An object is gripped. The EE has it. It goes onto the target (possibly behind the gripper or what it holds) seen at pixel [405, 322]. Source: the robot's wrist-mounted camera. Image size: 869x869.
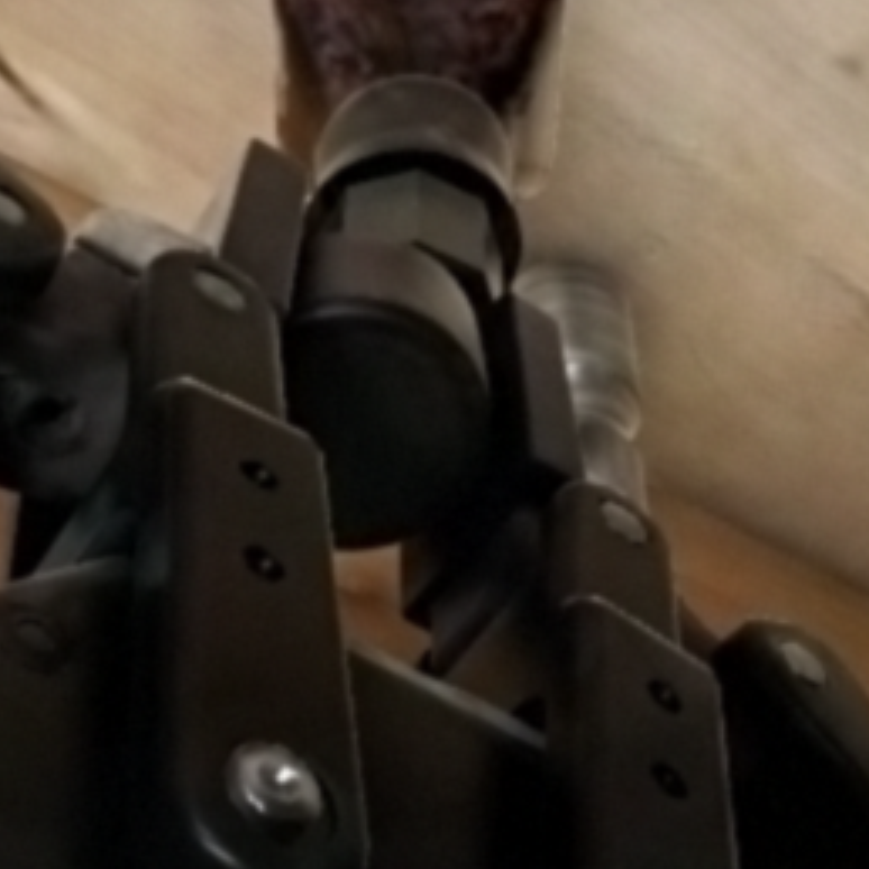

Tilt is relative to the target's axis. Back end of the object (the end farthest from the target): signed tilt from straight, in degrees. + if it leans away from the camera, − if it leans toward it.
-13°

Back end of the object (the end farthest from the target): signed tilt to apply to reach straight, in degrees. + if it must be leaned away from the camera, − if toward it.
13°

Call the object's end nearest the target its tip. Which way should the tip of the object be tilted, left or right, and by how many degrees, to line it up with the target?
Right, 2 degrees

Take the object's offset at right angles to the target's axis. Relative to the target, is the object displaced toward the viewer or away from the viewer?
Toward the viewer

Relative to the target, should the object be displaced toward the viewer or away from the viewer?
Away from the viewer

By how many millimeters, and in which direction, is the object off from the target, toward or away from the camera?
5 mm toward the camera

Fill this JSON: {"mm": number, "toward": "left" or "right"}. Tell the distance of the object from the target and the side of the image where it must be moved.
{"mm": 6, "toward": "right"}

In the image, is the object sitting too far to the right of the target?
No

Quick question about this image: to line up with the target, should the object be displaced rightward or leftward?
It should be displaced rightward.
